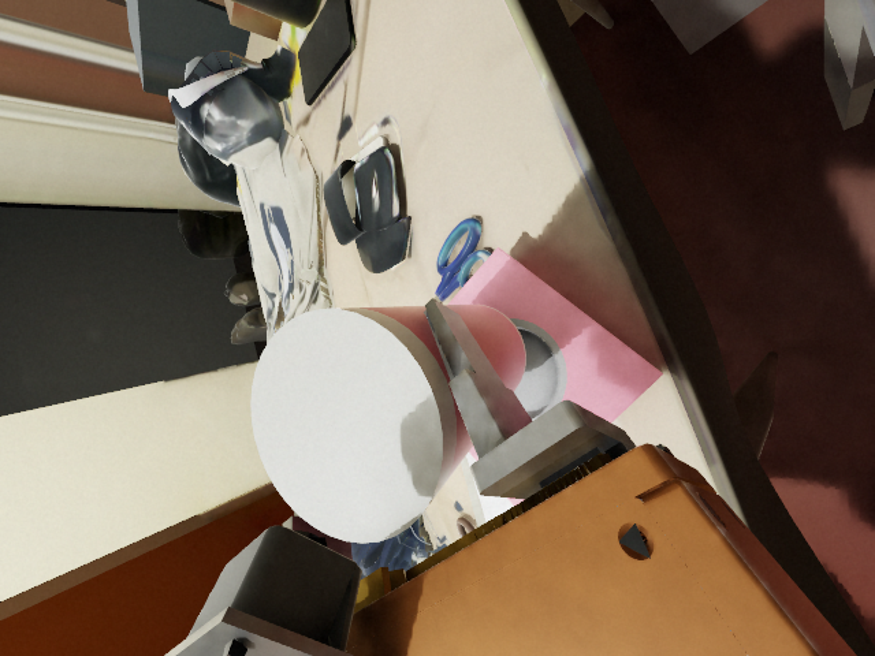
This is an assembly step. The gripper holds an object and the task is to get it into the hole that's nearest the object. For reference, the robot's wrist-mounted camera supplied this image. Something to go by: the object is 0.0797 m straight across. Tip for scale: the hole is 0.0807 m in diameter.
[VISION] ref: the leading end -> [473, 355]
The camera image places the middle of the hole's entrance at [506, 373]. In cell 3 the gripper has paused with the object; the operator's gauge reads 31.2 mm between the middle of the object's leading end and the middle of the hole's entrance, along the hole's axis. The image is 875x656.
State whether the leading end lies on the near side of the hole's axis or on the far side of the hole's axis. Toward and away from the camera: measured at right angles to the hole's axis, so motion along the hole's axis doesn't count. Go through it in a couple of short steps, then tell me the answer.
Leading end at [473, 355], hole at [506, 373]
Gap along the axis ≈ 31.2 mm
Pushed straight in, it lands at [485, 359]
Its miss has a component of 24.1 px to the far side
Scale that way ≈ 1.16 px/mm
Offset = 24.1 / 1.16 = 20.8 mm
Answer: Far side
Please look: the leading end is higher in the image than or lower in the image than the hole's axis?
Higher
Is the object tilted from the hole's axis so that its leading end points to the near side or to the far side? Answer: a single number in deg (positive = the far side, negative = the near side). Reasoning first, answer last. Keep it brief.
Leading end at [473, 355]
50 mm back along its center line: [450, 367]
If it were straight, that would be at [448, 347]
The difference has a component of 6.4 px to the near side
At about 1.43 px/mm, that's 6.4 / 1.43 = 4.5 mm
Its tail end leans asin(4.5 / 50) = 5° that way, so its leading end points to the far side
Answer: 5
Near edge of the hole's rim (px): [556, 387]
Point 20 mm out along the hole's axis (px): [500, 372]
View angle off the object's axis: 19°
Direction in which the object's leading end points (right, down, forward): [0.39, -0.07, 0.92]
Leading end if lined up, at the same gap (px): [496, 371]
